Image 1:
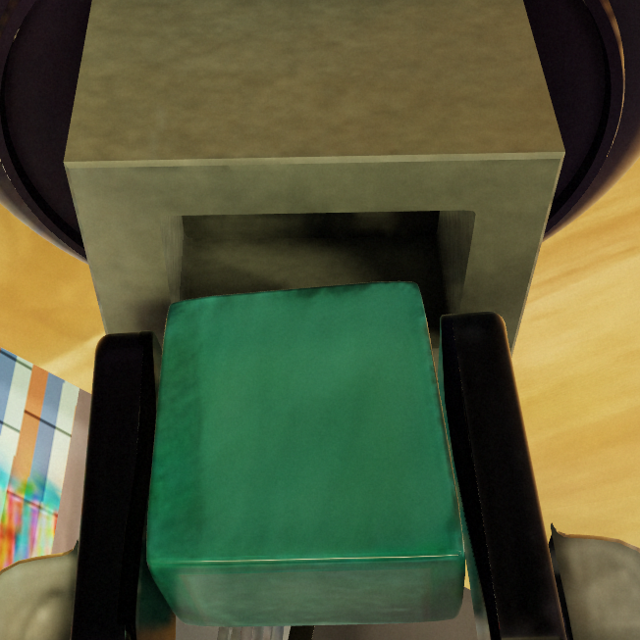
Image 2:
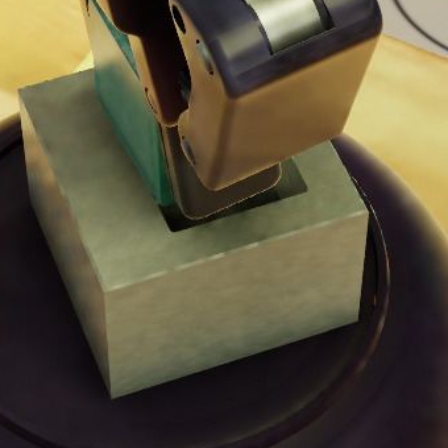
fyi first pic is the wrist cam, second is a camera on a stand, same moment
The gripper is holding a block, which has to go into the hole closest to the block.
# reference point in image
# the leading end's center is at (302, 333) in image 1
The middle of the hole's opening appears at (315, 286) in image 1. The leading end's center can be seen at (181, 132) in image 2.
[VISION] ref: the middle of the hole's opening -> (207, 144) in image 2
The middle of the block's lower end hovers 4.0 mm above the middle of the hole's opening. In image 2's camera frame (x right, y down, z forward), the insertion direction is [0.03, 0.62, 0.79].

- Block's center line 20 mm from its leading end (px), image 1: (307, 479)
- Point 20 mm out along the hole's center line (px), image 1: (321, 424)
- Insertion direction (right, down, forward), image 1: [0.03, -0.71, 0.70]
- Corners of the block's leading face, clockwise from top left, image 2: (95, 101), (200, 58), (270, 163), (161, 210)
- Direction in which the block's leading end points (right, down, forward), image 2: [0.09, 0.60, 0.80]
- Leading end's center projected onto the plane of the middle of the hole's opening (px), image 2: (181, 144)
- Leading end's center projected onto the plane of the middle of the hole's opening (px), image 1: (301, 308)
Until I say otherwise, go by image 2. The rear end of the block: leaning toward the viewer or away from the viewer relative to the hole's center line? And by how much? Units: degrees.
1° toward
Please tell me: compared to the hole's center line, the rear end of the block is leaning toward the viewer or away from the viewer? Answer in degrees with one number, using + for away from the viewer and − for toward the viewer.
-1
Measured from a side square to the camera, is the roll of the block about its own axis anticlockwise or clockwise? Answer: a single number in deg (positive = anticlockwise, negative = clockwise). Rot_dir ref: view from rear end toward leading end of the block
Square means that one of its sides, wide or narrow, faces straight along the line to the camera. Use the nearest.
21
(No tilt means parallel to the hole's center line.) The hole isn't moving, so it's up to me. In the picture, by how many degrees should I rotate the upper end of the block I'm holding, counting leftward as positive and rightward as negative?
-3°
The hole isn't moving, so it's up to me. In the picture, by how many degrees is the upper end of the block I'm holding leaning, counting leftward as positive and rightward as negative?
3°
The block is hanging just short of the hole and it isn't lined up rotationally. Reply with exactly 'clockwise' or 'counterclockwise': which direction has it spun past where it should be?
counterclockwise
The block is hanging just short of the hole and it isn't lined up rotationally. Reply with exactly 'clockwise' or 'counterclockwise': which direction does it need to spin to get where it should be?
clockwise
